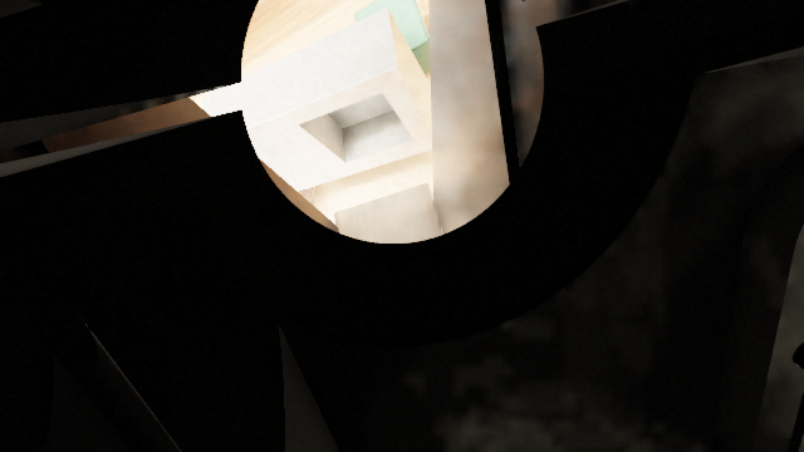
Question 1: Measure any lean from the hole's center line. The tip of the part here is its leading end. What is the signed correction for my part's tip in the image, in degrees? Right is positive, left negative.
3.5°

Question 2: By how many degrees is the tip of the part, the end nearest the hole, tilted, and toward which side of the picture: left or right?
3.5° to the left

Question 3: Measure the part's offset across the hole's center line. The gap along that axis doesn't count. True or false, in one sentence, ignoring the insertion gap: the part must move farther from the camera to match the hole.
True, it must move farther from the camera.

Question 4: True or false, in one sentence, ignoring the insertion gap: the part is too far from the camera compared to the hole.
False, it is not too far from the camera.

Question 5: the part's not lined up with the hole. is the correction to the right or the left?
to the left

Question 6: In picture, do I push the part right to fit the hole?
No

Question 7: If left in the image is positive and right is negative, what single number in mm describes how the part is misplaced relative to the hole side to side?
-8.0 mm

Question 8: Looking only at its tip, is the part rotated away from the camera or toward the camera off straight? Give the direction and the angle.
Away from the camera, 4.9°

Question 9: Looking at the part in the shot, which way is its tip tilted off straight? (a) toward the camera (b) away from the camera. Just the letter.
b

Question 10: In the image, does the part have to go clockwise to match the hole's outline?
No.
